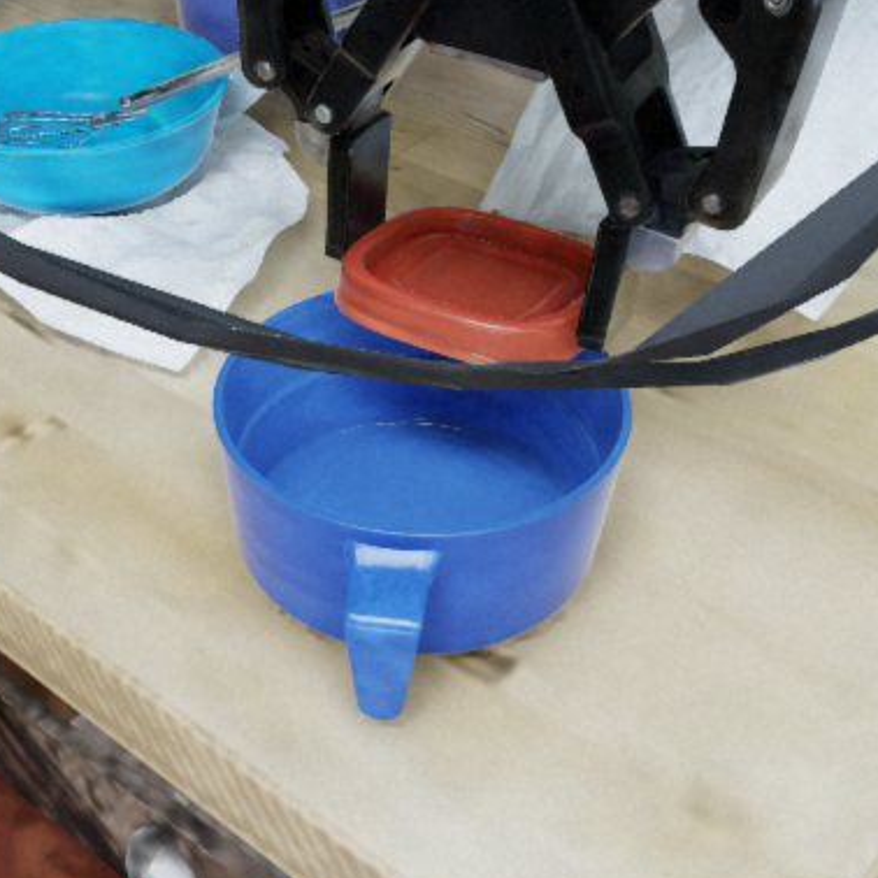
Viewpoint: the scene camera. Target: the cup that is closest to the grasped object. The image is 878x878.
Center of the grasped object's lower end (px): (478, 302)
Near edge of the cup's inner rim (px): (407, 528)
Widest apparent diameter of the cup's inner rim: 402 px
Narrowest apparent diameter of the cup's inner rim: 243 px
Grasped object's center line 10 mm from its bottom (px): (483, 269)
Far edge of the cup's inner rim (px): (429, 284)
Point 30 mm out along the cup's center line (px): (424, 295)
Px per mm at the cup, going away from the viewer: 2.3
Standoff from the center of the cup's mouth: 0.91 cm
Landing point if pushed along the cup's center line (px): (475, 330)
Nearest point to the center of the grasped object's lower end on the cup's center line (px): (421, 364)
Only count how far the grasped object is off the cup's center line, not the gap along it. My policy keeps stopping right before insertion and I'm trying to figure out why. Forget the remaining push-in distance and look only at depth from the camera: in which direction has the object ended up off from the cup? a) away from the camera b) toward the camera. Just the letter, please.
a
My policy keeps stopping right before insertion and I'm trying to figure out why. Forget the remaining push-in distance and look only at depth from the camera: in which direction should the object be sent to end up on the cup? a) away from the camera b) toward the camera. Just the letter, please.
b
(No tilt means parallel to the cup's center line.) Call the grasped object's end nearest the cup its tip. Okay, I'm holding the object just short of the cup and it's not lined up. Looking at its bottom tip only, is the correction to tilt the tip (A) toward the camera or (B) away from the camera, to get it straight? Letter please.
B
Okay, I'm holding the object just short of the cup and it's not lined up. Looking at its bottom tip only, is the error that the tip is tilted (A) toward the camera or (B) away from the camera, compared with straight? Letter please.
A
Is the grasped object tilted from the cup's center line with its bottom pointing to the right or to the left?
Left
